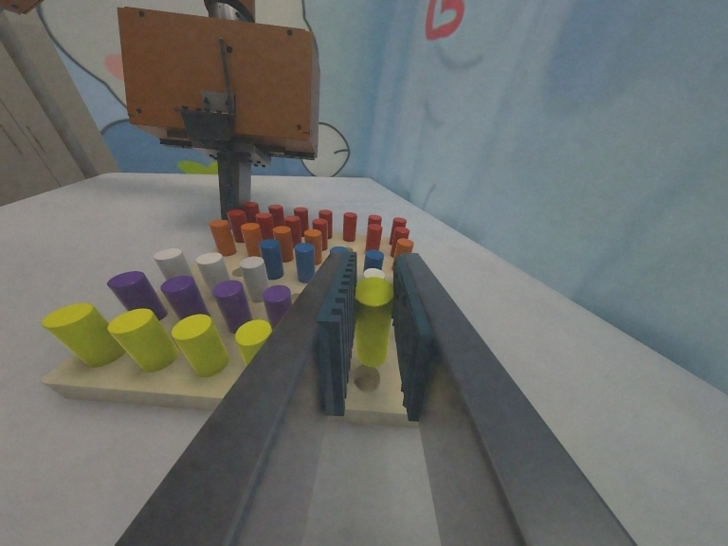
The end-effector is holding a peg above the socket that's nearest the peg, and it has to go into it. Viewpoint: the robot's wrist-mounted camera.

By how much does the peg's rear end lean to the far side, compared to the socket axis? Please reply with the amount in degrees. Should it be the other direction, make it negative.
-6
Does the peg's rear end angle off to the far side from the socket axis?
no
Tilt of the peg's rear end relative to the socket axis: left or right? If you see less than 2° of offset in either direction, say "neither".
left
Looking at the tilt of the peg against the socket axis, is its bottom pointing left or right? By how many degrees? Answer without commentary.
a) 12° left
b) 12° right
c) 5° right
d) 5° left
c
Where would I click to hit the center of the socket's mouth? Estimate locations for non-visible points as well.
(366,377)
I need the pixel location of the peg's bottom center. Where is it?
(372,352)
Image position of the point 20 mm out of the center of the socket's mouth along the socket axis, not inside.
(370,354)
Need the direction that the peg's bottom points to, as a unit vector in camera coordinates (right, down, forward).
[0.01, 0.77, 0.64]
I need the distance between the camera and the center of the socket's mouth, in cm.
12.2 cm
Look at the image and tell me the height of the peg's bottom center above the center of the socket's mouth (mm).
21.4 mm
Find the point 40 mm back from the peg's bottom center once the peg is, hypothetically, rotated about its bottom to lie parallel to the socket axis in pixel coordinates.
(385,284)
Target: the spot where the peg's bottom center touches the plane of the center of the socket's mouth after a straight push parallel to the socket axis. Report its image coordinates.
(367,376)
